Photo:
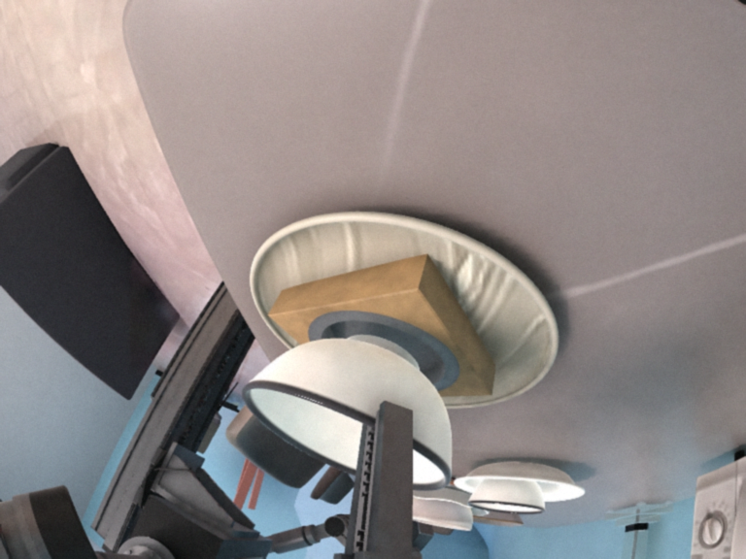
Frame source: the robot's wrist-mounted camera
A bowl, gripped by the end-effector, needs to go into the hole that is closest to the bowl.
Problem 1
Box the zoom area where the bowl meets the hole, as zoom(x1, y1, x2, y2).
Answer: zoom(260, 250, 560, 550)
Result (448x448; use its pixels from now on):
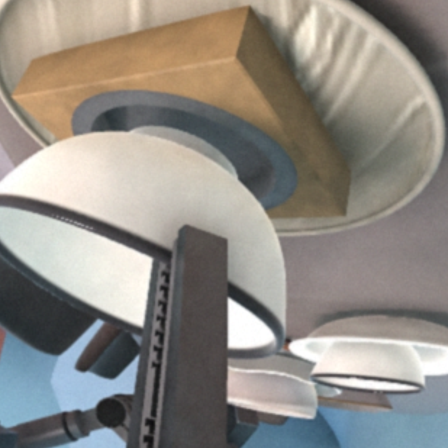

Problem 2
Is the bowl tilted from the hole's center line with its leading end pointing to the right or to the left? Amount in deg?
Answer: 5° right

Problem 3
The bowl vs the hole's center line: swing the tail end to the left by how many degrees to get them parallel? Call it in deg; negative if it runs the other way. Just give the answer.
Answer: -5

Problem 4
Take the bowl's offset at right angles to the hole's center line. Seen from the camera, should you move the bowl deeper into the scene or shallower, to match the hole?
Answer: Deeper

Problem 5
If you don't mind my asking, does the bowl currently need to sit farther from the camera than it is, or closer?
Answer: farther

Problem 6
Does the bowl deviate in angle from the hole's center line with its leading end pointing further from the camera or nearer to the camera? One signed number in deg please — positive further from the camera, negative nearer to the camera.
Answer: 3

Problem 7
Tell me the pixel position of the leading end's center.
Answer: (180, 163)

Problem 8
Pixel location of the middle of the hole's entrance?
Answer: (180, 162)

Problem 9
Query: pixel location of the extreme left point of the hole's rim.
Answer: (90, 132)

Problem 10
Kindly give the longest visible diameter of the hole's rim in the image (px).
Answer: 192

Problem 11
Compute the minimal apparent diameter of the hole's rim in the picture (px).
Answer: 86

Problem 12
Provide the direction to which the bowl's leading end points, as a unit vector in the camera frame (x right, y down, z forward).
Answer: [0.37, -0.67, 0.65]

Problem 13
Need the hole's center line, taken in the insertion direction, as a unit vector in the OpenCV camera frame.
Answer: [0.29, -0.73, 0.62]

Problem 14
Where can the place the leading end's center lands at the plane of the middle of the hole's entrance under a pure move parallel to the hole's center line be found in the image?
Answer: (184, 151)
